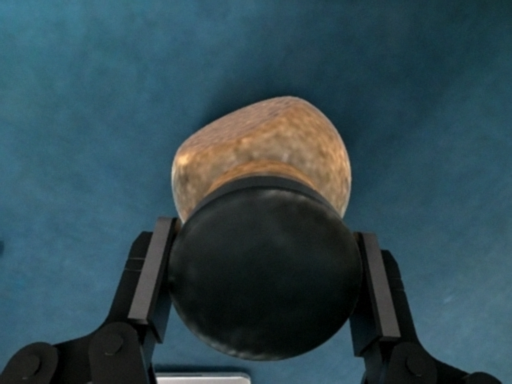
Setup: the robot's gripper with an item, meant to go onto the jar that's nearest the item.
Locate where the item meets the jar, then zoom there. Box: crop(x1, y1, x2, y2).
crop(120, 84, 420, 384)
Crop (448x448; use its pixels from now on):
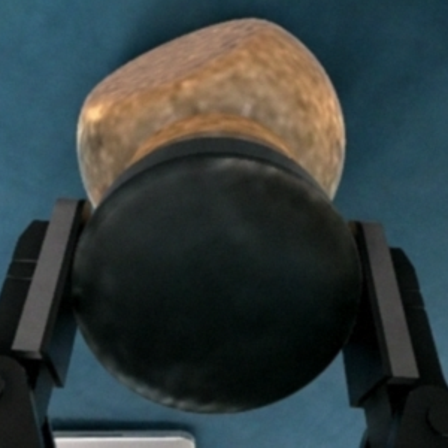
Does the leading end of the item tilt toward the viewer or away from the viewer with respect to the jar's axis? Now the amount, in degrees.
10° away
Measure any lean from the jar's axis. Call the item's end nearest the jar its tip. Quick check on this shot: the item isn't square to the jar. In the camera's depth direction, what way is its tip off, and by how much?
Away from the camera, 10°
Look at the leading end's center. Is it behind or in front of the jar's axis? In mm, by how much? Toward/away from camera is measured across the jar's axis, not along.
4.9 mm behind
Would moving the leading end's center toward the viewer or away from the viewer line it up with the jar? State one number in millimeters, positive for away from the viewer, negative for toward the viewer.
-4.9
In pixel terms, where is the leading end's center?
[214, 262]
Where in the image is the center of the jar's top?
[216, 225]
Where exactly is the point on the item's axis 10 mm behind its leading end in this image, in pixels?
[215, 282]
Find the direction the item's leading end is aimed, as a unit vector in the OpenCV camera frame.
[0.00, -0.27, 0.96]
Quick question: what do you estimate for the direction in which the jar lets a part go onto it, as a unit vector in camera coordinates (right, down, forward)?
[-0.01, -0.43, 0.90]
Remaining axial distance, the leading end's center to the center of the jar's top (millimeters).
9.1 mm
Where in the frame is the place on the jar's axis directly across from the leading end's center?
[217, 245]
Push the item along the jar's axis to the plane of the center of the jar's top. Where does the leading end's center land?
[213, 241]
